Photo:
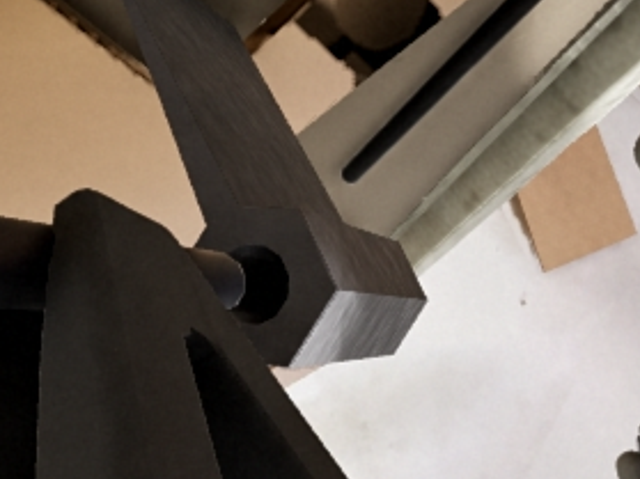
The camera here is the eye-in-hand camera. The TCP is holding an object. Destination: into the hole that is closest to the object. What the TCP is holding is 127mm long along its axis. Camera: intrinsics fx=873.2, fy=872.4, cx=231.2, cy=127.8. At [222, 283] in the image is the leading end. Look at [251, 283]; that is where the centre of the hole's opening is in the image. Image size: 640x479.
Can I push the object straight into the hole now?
No. Move the object 2.9 mm farther from the camera. Then guide it straight in.

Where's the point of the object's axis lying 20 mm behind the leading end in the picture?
[141, 275]

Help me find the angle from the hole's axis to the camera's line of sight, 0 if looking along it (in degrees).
23

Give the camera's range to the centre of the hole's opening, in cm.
12.5 cm

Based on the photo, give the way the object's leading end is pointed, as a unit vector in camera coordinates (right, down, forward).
[0.41, 0.20, 0.89]

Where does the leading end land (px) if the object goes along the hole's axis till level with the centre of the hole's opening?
[270, 287]

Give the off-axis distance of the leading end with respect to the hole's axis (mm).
2.9
